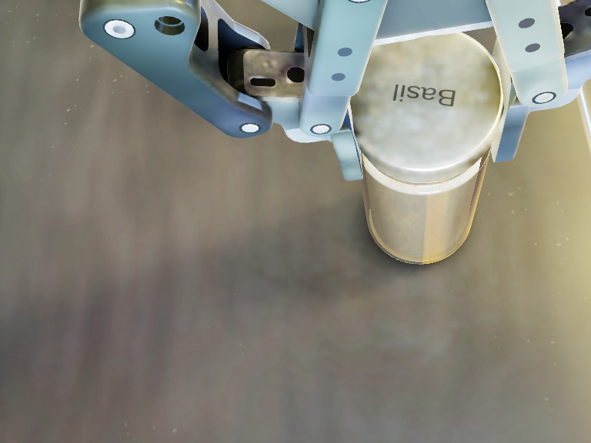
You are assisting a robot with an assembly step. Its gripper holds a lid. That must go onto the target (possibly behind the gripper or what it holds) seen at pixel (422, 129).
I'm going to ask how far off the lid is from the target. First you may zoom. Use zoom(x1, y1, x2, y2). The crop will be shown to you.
zoom(310, 10, 540, 240)
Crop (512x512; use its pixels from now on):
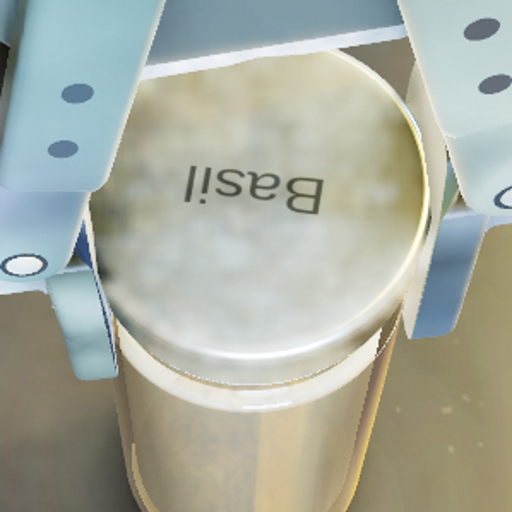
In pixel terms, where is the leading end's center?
(252, 230)
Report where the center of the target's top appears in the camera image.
(249, 265)
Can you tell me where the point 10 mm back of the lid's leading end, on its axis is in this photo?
(252, 202)
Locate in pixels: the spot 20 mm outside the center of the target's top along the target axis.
(253, 187)
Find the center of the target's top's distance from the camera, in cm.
19.9 cm
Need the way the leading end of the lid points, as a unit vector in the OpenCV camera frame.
[0.20, 0.20, 0.96]
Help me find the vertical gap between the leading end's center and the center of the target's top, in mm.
9 mm
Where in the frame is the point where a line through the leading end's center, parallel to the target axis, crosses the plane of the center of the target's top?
(250, 263)
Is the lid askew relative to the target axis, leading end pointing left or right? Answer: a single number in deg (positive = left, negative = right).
-1
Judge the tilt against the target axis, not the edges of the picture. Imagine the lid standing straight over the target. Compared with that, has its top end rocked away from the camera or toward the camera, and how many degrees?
Toward the camera, 10 degrees.
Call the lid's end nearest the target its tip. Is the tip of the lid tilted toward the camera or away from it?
away
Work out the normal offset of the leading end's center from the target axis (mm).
0 mm
